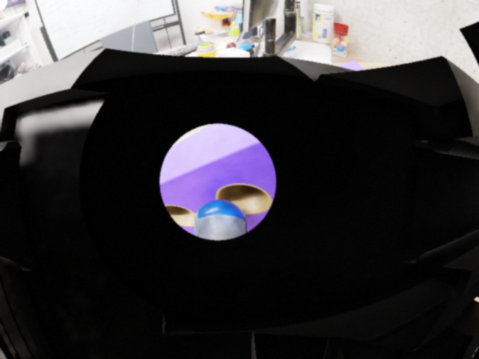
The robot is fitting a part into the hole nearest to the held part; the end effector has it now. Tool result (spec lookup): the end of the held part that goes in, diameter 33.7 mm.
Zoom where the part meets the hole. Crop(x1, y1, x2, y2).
crop(110, 110, 290, 290)
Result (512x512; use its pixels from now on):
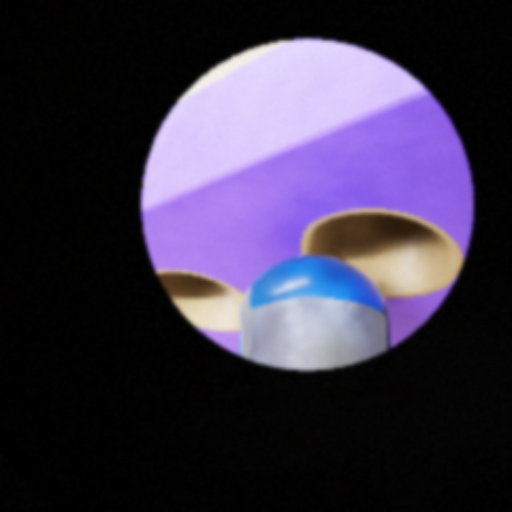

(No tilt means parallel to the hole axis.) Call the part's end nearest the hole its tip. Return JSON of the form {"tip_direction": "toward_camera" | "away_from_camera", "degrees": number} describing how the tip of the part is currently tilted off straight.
{"tip_direction": "toward_camera", "degrees": 2}

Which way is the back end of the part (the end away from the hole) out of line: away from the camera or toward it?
Away from the camera

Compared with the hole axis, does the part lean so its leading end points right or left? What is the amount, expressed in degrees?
Left, 11 degrees

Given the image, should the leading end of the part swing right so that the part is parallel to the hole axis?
Yes

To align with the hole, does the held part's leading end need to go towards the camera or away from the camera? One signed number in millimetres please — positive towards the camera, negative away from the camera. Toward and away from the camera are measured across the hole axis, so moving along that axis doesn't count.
4.4

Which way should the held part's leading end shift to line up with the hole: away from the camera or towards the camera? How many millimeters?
Towards, 4.4 mm
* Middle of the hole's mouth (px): (380, 258)
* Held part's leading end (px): (313, 267)
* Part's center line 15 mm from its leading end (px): (314, 325)
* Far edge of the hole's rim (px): (371, 293)
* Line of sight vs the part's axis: 61 degrees
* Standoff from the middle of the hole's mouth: 3.0 mm
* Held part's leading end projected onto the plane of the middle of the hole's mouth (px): (315, 256)
